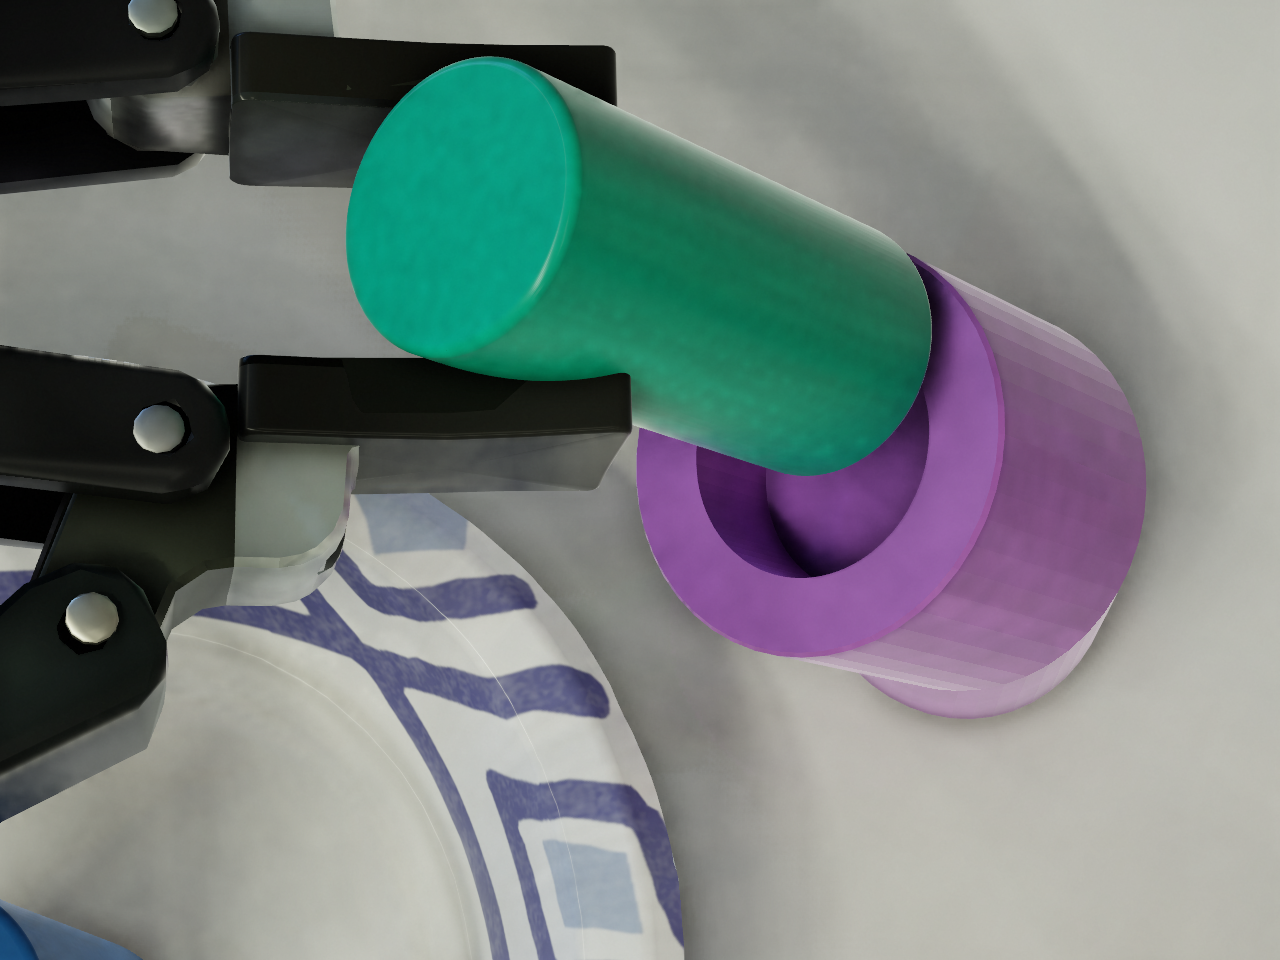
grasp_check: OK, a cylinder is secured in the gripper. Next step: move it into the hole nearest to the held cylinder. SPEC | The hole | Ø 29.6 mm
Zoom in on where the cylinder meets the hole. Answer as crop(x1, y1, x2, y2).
crop(320, 0, 1090, 770)
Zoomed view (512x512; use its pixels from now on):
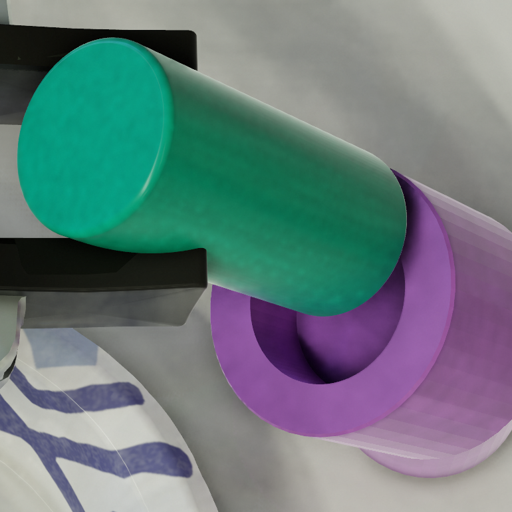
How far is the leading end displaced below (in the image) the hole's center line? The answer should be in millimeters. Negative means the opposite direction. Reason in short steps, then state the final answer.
Leading end at [335, 232], hole at [325, 295]
Gap along the axis ≈ 3.6 mm
Pushed straight in, it lands at [346, 237]
Its miss has a component of 62.0 px up in the image
Scale that way ≈ 6.06 px/mm
Offset = 62.0 / 6.06 = 10.2 mm
Answer: -10.2
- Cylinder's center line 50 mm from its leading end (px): [138, 155]
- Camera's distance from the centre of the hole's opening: 28.7 cm
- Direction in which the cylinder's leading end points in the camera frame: [0.61, 0.18, 0.77]
